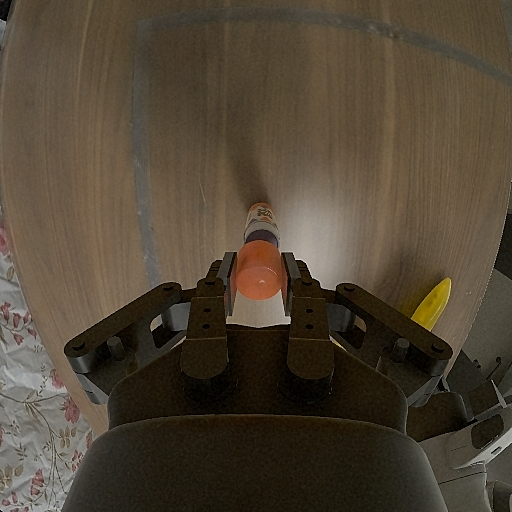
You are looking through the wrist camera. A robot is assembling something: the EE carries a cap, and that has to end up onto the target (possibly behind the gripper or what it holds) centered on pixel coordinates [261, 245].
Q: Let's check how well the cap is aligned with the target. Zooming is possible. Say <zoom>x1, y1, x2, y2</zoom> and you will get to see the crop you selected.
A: <zoom>200, 210, 300, 310</zoom>
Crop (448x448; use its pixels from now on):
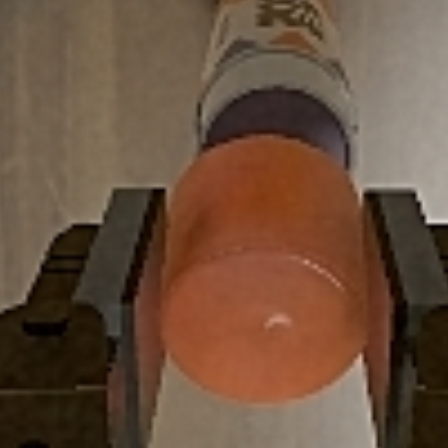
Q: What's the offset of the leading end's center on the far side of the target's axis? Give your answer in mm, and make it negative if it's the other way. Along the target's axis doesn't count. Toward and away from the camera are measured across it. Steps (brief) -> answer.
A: Leading end at (265, 218), target at (276, 159)
Gap along the axis ≈ 16.5 mm
Pushed straight on, it lands at (266, 178)
Its miss has a component of 19.2 px away from the camera
Scale that way ≈ 6.16 px/mm
Offset = 19.2 / 6.16 = 3.1 mm
=> 3.1
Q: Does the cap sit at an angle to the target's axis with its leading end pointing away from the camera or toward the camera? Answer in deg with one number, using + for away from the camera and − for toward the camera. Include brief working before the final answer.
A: Leading end at (265, 218)
20 mm back along its center line: (263, 307)
If it were straight, that would be at (264, 278)
The difference has a component of 30.7 px away from the camera
At about 7.16 px/mm, that's 30.7 / 7.16 = 4.3 mm
Its back end leans asin(4.3 / 20) = 12° that way, so its leading end points toward the camera
=> -12
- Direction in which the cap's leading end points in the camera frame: [0.02, -0.55, 0.83]
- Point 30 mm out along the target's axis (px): (276, 235)
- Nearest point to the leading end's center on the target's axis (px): (276, 197)
